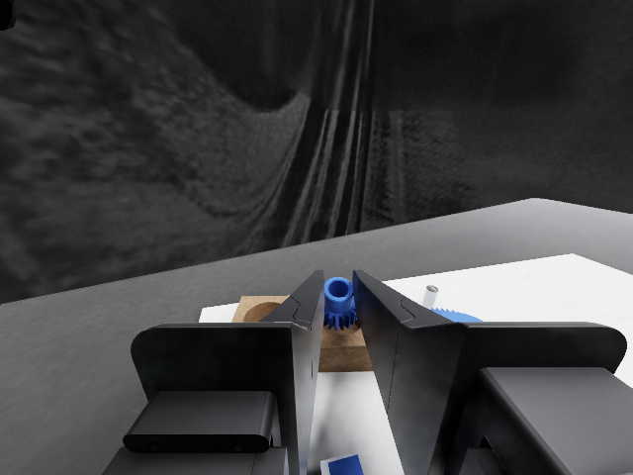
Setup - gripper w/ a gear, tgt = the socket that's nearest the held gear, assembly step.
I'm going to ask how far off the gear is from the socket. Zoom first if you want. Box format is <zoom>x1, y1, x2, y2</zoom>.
<zoom>300, 250, 400, 350</zoom>
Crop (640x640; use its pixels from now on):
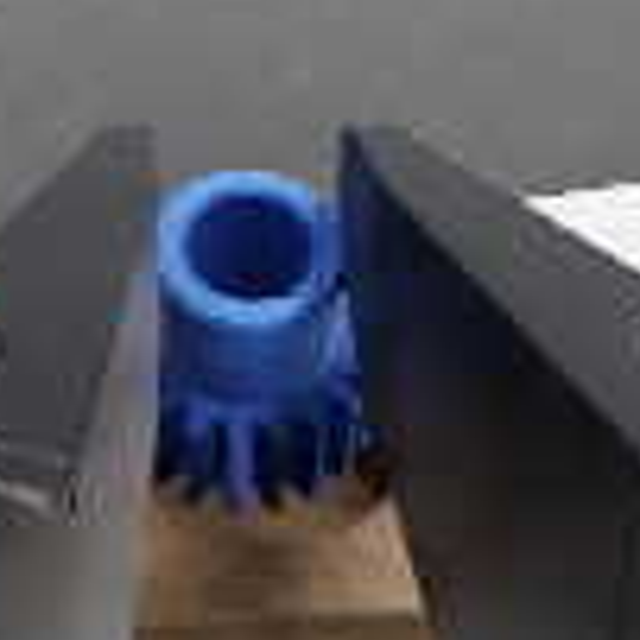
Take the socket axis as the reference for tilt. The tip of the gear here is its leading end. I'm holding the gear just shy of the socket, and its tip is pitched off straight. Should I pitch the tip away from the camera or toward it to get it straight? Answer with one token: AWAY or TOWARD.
TOWARD
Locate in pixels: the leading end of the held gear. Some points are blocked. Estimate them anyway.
[238, 393]
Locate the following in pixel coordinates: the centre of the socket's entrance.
[258, 424]
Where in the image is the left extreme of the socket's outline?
[114, 405]
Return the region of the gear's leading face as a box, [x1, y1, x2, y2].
[109, 287, 368, 516]
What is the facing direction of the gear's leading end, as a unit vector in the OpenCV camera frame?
[0.02, 0.78, 0.62]
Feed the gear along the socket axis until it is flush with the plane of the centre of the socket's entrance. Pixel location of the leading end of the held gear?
[236, 419]
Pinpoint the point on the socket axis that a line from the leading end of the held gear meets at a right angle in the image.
[260, 399]
